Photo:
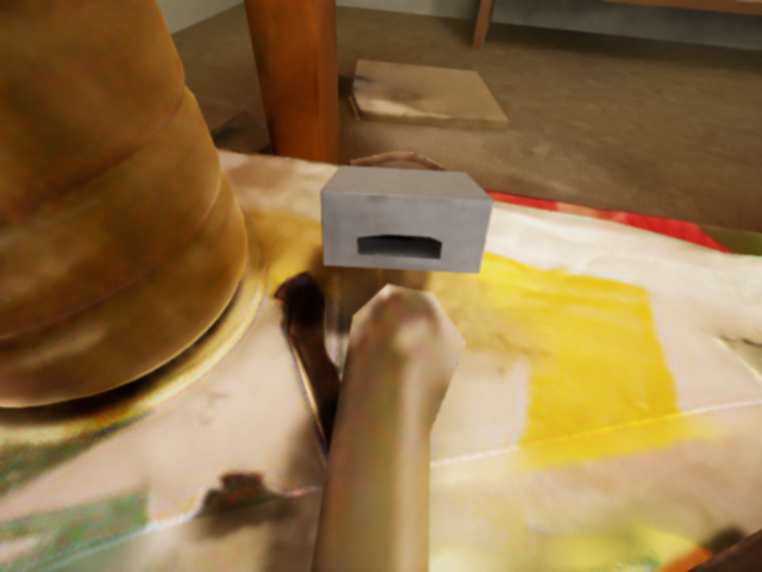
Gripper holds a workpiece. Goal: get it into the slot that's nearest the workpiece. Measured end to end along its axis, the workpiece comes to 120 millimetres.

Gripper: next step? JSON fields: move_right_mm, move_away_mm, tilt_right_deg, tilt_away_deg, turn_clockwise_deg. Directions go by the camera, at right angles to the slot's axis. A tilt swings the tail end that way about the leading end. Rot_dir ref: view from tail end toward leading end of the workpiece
{"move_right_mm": -0.9, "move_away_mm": 0.8, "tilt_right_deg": 4, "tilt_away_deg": -19, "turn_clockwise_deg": 0}

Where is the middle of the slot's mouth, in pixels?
(399, 246)

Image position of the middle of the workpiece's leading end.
(407, 290)

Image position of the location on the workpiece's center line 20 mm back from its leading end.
(404, 403)

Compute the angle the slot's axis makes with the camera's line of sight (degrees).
21

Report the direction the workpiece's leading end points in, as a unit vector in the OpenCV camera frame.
[0.07, -0.73, 0.68]

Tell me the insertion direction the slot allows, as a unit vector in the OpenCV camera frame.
[0.03, -0.47, 0.88]

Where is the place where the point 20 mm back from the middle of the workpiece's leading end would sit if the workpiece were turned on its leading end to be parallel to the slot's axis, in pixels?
(413, 370)

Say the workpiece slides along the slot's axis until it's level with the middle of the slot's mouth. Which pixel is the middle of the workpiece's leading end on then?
(403, 242)

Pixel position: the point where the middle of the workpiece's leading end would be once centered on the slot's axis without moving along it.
(401, 294)
